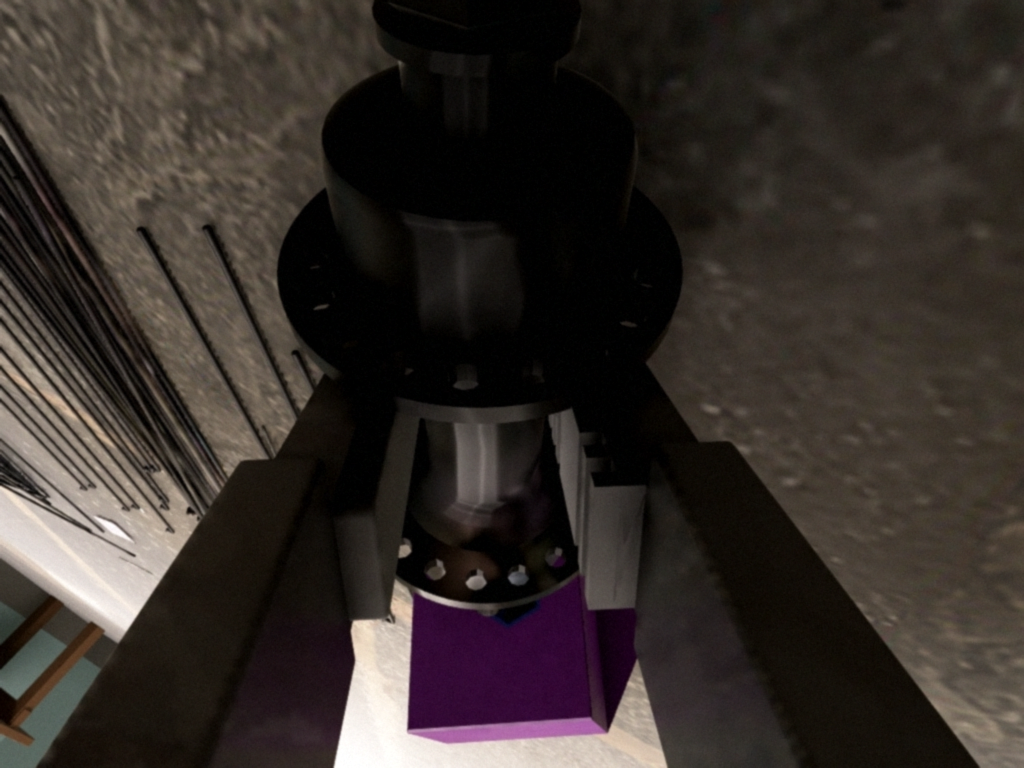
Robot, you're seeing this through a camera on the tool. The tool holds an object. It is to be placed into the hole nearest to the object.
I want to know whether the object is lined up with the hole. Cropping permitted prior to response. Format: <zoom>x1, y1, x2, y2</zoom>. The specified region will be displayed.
<zoom>360, 430, 580, 650</zoom>
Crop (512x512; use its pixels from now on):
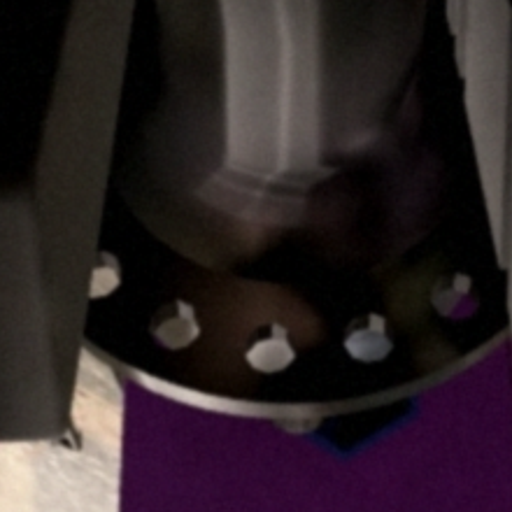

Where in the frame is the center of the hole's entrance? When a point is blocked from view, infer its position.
(347, 374)

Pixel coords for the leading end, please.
(299, 397)

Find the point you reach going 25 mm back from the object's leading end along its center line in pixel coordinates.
(297, 287)

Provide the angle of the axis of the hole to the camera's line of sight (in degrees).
20

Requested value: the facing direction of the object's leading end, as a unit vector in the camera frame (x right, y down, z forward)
[-0.02, 0.63, 0.78]

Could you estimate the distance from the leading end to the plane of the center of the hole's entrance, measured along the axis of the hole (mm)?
9.2

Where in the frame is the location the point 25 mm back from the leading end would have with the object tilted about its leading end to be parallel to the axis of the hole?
(222, 320)

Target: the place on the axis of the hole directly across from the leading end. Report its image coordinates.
(326, 349)

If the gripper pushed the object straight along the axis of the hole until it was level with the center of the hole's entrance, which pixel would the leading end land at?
(322, 421)

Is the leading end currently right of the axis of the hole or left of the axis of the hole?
left

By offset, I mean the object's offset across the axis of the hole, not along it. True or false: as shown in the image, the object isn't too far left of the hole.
False

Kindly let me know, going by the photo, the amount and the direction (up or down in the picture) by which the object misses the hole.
Down, 4.5 mm

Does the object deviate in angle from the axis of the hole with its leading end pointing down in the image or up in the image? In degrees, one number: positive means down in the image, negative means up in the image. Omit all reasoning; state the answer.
+6
